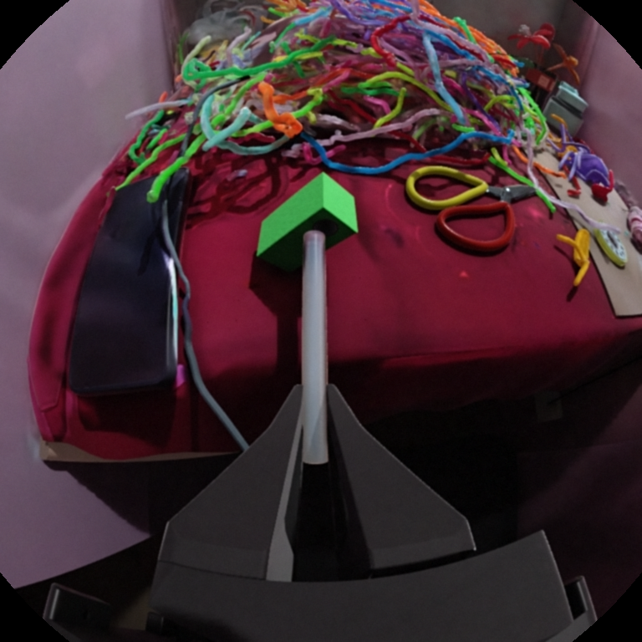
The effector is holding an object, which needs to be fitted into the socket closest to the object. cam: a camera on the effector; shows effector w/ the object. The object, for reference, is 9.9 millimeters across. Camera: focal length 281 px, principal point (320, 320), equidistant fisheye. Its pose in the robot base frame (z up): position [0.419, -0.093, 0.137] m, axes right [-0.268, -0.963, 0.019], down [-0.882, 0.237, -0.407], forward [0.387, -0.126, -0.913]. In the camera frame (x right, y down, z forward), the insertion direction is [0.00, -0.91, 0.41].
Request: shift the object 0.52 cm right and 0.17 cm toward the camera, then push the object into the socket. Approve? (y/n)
No. Tilt the object's rear end 7° toward the camera, pivoting on its leading end. Then make that move, and guide it straight in.
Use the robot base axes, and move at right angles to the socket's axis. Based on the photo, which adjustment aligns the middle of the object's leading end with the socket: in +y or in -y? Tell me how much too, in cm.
-y, 0.50 cm
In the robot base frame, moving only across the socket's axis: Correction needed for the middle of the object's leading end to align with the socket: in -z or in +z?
+z
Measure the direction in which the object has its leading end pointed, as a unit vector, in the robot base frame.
[0.96, -0.25, 0.12]
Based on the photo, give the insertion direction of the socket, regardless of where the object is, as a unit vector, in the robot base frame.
[0.96, -0.27, 0.00]
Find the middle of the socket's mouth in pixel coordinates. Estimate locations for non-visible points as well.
(325, 228)
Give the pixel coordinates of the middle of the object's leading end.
(314, 236)
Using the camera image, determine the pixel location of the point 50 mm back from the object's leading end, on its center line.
(314, 341)
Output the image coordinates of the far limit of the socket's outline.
(325, 235)
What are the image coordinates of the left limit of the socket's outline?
(313, 228)
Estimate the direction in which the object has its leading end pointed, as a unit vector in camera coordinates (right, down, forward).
[-0.01, -0.95, 0.30]
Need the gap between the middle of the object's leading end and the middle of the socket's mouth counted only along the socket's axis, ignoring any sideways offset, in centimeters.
0.38 cm
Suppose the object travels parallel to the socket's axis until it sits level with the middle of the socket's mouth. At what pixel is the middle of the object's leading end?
(314, 230)
